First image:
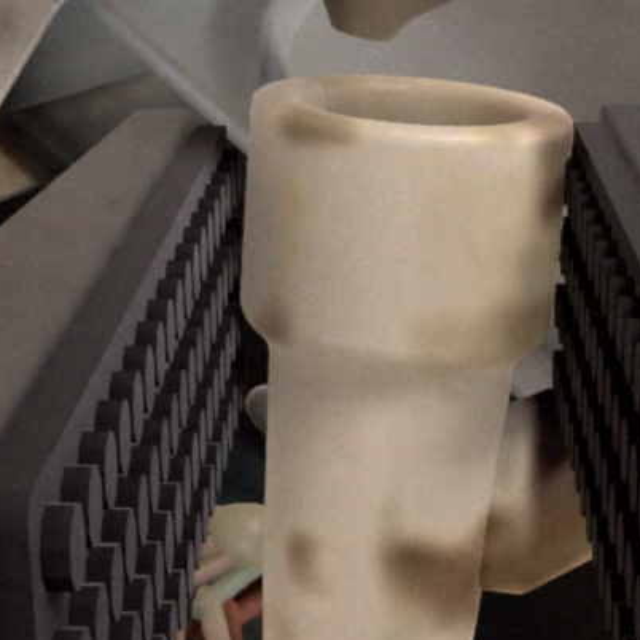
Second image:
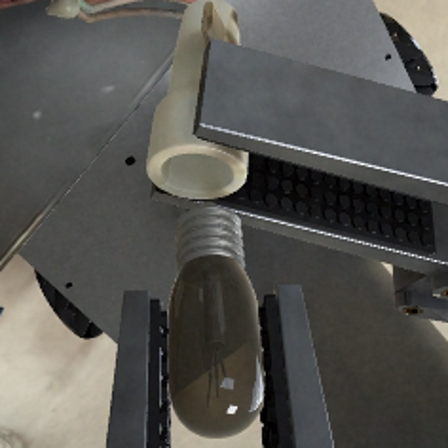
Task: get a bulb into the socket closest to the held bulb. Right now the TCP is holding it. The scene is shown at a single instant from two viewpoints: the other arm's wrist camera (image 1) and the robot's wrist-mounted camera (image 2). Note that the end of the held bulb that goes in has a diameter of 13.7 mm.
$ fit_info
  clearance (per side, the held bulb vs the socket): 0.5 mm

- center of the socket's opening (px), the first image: [412, 100]
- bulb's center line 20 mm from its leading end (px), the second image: [212, 291]

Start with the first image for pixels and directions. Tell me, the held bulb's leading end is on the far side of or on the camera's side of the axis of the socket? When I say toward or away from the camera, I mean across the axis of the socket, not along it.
camera's side

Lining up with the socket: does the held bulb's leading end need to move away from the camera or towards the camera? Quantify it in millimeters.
4.2 mm away
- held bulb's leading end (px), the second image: [207, 206]
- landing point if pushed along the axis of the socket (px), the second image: [208, 187]
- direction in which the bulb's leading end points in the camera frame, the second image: [-0.06, -0.68, 0.73]
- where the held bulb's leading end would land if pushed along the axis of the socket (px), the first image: [355, 107]

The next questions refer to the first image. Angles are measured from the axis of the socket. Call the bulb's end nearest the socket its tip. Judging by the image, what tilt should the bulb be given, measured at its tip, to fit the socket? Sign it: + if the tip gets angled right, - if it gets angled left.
9.0°

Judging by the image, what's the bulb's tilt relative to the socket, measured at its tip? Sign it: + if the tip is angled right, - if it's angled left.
-9.0°

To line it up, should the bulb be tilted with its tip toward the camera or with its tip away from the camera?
Tilt it 3.8° with its tip toward the camera.

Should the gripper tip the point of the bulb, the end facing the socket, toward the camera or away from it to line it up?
Toward the camera
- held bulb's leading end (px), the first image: [361, 34]
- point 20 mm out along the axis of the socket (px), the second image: [187, 263]
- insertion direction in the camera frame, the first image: [-0.07, 0.93, 0.35]
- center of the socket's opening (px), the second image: [196, 174]

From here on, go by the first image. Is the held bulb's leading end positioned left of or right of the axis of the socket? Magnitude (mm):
3.7 mm left

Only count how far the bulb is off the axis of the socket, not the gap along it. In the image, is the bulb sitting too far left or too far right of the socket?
Left
